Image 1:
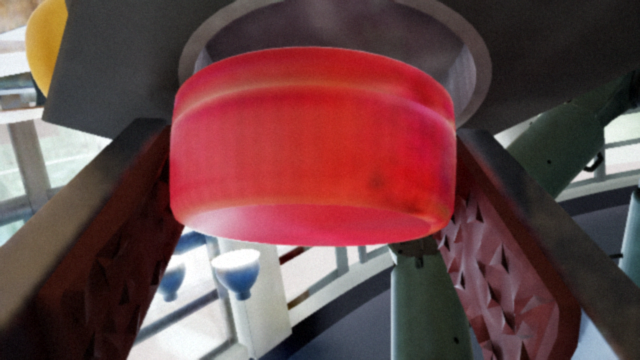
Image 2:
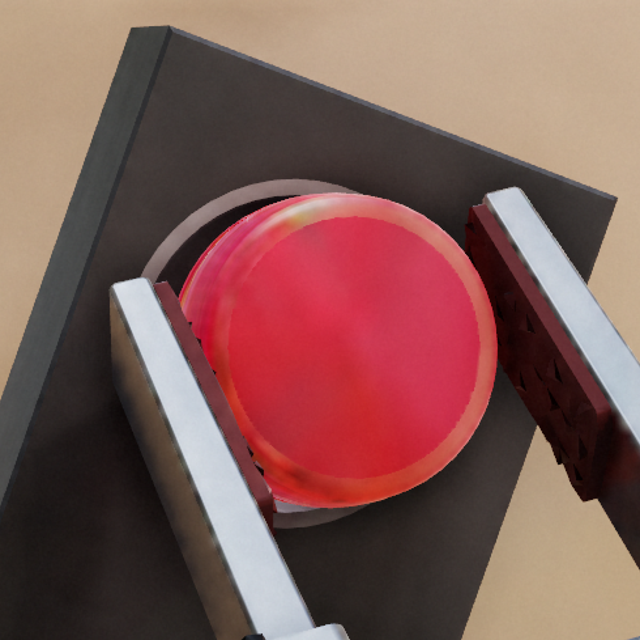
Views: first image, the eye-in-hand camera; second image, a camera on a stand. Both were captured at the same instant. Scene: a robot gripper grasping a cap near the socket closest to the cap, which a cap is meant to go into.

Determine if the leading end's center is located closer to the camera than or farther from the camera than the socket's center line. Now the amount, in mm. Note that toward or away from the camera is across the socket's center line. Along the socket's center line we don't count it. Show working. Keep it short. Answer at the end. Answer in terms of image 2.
Image 2: leading end at (319, 351), socket at (291, 354)
Image 1: leading end at (314, 119), socket at (333, 99)
Let g be the gap along the axis, d the offset away from image 2's camera, and s the offset downward in image 2
s ≈ -1.6 mm
In image 2 it looks 3.4 mm out along the axis: 0.3 g + 0.95 d + 0.01 s = 3.4
In image 1 it looks 3.0 mm out along the axis: 0.83 g - 0.33 d - 0.45 s = 3.0
Solving: g = 3.7 mm, d = 2.4 mm
Final answer: Farther, 2.4 mm
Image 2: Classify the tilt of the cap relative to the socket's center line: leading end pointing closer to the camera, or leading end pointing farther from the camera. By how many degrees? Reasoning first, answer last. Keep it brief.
If it were straight, the cap would be seen about 18° from end-on
It's seen about 15° from end-on
Its rear end leans 18 - 15 = 3° closer to the camera, so its leading end points farther from the camera
Final answer: Farther, 3°
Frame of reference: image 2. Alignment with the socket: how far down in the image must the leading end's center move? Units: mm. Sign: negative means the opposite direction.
1.6
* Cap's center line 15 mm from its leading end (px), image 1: (312, 215)
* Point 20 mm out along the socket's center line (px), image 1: (333, 220)
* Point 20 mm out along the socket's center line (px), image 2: (335, 370)
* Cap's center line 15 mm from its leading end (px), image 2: (350, 348)
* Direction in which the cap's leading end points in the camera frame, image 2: [-0.21, 0.02, 0.98]
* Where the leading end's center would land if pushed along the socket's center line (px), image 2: (311, 349)
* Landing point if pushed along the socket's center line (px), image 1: (314, 99)
